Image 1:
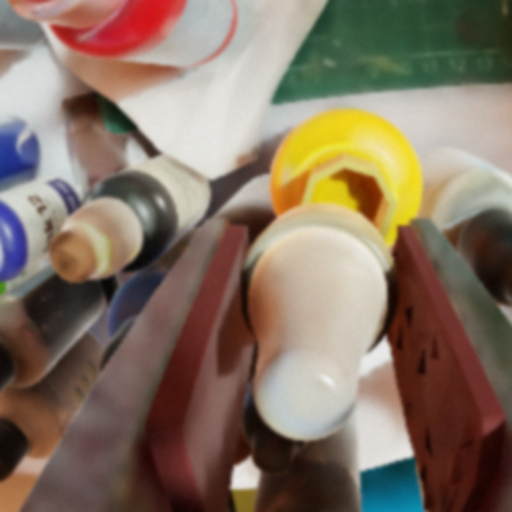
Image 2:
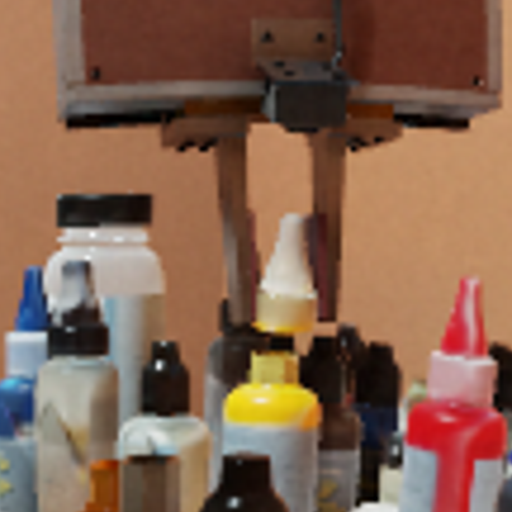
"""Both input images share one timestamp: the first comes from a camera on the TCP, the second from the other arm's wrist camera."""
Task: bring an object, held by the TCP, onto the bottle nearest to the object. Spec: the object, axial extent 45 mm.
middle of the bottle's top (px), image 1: (347,208)
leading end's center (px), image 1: (321,271)
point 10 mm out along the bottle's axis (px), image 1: (348,222)
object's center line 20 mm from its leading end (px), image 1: (316,304)
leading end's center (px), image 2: (283,326)
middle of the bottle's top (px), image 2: (275,354)
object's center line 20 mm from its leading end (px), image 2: (288,277)
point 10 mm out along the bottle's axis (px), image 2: (276,329)
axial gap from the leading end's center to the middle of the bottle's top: 10 mm
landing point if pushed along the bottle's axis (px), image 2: (281,352)
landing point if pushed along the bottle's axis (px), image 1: (323,251)
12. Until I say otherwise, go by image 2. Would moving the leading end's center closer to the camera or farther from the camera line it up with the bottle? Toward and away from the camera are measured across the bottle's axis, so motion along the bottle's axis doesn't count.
closer
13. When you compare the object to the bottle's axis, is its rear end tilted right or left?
right
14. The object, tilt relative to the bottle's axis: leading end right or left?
left
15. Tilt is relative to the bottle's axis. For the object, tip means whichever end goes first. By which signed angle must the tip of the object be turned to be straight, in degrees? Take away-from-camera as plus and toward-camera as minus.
-9°
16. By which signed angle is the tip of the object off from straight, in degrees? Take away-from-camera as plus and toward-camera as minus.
+9°
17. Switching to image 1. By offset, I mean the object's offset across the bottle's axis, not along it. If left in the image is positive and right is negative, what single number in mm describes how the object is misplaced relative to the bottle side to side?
+4 mm
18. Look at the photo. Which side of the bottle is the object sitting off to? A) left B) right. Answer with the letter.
A
